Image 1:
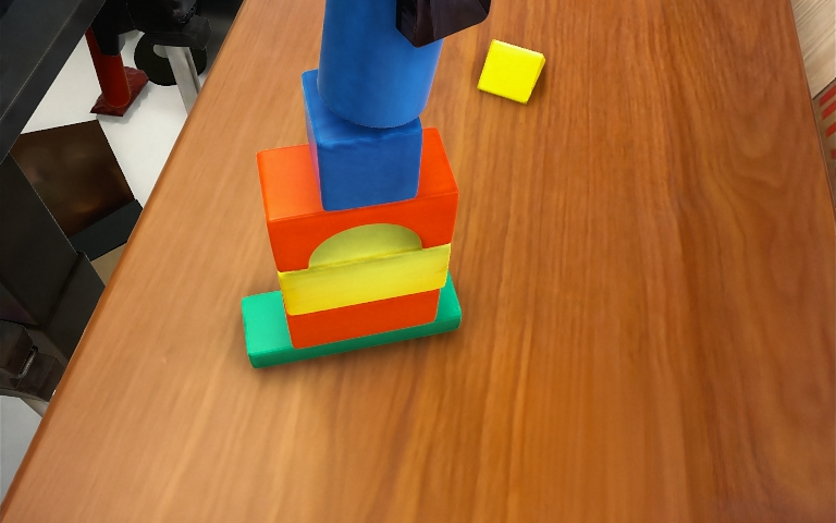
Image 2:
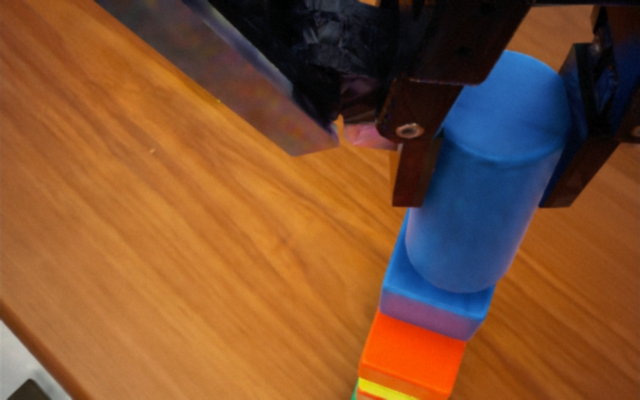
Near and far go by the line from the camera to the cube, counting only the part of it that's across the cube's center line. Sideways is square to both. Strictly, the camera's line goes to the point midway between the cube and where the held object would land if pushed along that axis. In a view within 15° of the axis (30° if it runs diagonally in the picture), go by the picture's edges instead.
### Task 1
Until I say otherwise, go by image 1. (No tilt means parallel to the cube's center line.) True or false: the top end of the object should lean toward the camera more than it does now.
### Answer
True
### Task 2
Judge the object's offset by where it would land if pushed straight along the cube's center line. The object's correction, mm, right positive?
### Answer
-3.3 mm
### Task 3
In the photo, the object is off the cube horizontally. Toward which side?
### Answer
The right side
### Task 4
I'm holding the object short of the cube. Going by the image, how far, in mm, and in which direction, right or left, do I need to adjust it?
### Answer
3.3 mm, left
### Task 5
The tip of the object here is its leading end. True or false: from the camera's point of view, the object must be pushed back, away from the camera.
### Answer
True
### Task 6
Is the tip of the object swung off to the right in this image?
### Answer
No.
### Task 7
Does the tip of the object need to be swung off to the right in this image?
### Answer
Yes.
